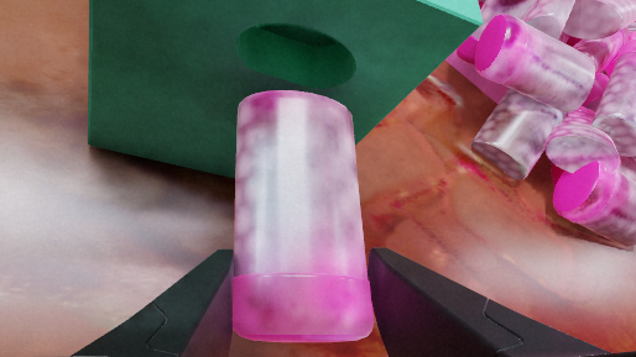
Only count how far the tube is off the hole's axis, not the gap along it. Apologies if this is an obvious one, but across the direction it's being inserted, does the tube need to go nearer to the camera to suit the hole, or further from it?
nearer

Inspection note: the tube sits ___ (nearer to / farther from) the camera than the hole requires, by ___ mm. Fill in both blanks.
Farther from, 9.2 mm

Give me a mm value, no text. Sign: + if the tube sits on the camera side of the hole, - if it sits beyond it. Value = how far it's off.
-9.2

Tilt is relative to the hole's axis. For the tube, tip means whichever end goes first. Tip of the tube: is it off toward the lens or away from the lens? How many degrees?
Toward the lens, 7.2°

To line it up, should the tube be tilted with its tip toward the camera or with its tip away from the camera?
Tilt it 7.2° with its tip away from the camera.

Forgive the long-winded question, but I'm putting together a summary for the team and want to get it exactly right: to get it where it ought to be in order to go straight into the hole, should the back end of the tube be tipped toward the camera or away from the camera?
Toward

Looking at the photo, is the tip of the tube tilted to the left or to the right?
To the left.
